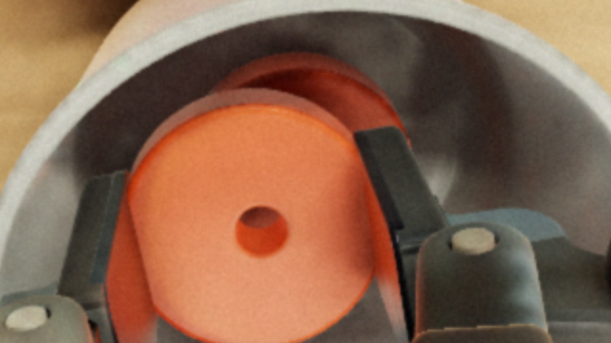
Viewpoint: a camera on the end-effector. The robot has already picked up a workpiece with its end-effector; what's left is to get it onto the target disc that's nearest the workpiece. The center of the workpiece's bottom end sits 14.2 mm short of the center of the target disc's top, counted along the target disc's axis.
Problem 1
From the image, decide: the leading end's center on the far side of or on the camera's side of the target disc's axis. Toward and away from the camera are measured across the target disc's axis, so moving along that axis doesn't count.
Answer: Camera's side
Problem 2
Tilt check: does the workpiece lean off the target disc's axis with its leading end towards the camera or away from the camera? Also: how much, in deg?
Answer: 5° away
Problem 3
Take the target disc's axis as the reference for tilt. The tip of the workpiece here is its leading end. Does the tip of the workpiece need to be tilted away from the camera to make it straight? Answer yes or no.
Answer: no
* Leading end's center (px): [250, 207]
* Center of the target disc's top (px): [299, 179]
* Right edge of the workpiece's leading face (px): [375, 187]
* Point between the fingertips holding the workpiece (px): [252, 212]
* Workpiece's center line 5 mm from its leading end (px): [251, 220]
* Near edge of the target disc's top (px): [282, 70]
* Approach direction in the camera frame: [-0.02, -0.37, 0.93]
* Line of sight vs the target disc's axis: 25°
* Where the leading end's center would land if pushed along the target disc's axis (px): [246, 168]
